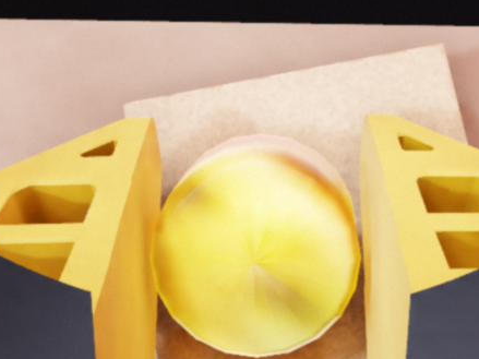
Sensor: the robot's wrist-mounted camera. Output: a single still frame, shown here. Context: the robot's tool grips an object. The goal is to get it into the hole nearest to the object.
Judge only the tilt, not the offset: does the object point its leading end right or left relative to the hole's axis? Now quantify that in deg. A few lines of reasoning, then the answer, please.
Leading end at (262, 224)
10 mm back along its center line: (257, 245)
If it were straight, that would be at (257, 222)
The difference has a component of 0.6 px right
At about 6.49 px/mm, that's 0.6 / 6.49 = 0.1 mm
Its tail end leans asin(0.1 / 10) = 1° that way, so its leading end points left
So: 1° left
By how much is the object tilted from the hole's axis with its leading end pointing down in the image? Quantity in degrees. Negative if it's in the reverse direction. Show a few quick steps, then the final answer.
Leading end at (262, 224)
10 mm back along its center line: (257, 245)
If it were straight, that would be at (257, 222)
The difference has a component of 23.2 px down in the image
At about 6.65 px/mm, that's 23.2 / 6.65 = 3.5 mm
Its tail end leans asin(3.5 / 10) = 20° that way, so its leading end points up in the image
So: -20
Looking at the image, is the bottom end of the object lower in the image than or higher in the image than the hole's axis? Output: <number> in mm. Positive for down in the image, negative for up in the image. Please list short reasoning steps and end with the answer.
Leading end at (262, 224), hole at (266, 224)
Gap along the axis ≈ 7.7 mm
Pushed straight in, it lands at (265, 225)
Its miss has a component of 0.9 px down in the image
Scale that way ≈ 5.71 px/mm
Offset = 0.9 / 5.71 = 0.2 mm
So: 0.2
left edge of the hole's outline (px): (177, 224)
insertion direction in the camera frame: [0.03, 0.23, 0.97]
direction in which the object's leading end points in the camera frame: [0.02, -0.13, 0.99]
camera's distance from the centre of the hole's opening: 12.7 cm
